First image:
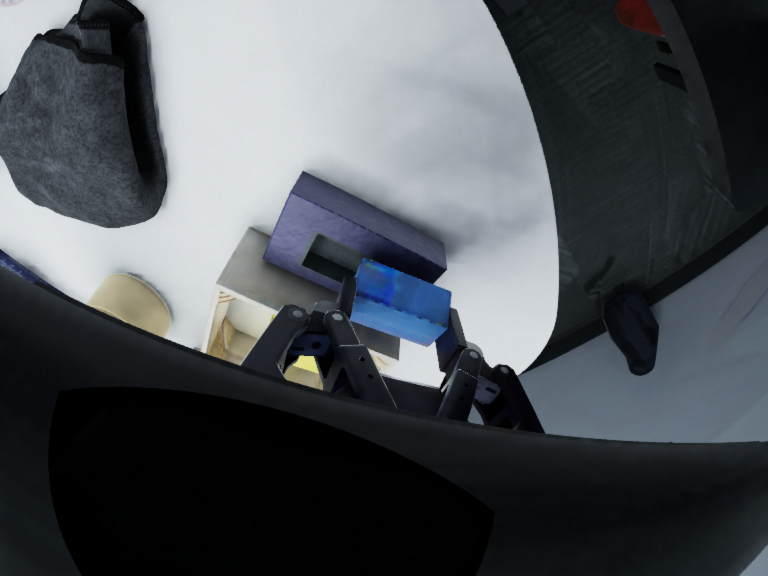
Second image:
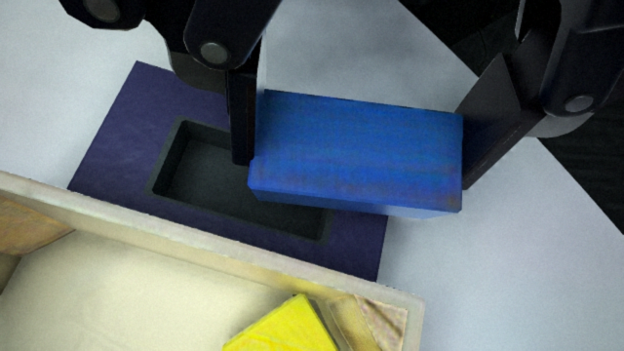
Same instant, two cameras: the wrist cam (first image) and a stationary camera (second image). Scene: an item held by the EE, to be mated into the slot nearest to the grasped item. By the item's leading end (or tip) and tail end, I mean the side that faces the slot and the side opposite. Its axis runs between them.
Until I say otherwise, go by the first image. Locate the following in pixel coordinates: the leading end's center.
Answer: (401, 286)

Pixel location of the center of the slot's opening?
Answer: (351, 269)

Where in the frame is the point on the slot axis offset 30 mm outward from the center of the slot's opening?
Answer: (344, 302)

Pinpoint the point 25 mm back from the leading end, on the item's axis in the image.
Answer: (394, 319)

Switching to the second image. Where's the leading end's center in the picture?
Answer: (345, 168)

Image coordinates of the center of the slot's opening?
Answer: (249, 178)

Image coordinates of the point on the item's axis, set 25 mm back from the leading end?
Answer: (358, 151)

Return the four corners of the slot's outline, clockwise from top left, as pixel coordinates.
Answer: (182, 118), (339, 165), (320, 242), (149, 192)

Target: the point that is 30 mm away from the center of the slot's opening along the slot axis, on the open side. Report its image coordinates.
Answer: (248, 142)

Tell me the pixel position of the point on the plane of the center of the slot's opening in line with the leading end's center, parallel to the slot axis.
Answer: (340, 176)

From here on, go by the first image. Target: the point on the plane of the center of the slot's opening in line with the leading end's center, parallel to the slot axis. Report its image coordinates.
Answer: (401, 278)

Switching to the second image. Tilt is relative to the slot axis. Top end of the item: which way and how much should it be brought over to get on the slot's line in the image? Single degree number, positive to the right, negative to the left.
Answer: 2°

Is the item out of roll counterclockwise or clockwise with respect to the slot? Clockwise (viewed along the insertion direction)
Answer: counterclockwise

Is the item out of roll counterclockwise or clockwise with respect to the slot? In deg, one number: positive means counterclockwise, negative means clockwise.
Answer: 9

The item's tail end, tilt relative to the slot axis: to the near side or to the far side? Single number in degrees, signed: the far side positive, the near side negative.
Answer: -11

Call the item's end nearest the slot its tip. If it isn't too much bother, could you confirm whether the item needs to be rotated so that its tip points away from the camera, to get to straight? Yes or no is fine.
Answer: No

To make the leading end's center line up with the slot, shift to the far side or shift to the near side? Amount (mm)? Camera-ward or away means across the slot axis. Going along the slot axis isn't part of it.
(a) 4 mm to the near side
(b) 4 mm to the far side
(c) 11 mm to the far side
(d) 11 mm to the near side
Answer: d

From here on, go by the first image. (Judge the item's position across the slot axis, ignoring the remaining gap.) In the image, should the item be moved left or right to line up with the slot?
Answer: Left

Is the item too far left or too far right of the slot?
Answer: right

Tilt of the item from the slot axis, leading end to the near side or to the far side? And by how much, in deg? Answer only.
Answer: near side, 9°

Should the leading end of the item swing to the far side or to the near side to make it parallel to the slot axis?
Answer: far side
